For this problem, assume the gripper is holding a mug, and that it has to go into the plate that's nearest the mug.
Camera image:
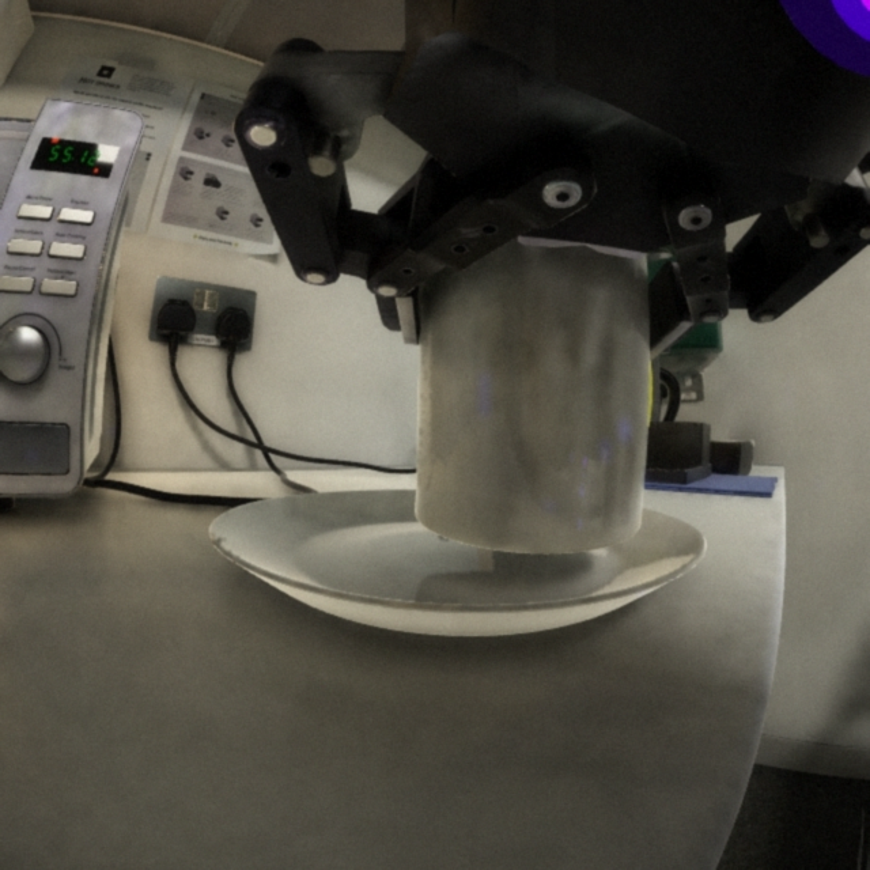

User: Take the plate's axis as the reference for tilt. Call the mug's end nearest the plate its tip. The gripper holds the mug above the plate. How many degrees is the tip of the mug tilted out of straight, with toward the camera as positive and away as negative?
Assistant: -5°
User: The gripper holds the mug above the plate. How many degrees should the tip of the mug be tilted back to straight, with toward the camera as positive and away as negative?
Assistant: +5°
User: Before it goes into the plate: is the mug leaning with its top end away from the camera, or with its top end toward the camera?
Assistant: toward
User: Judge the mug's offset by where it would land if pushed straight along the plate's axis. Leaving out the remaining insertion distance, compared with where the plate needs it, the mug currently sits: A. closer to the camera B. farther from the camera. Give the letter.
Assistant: A
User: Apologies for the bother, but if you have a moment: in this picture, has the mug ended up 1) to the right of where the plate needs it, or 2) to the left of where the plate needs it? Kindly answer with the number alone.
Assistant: 1
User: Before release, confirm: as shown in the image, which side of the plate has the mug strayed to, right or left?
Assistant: Right
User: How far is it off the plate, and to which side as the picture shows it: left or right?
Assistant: 26.4 mm to the right
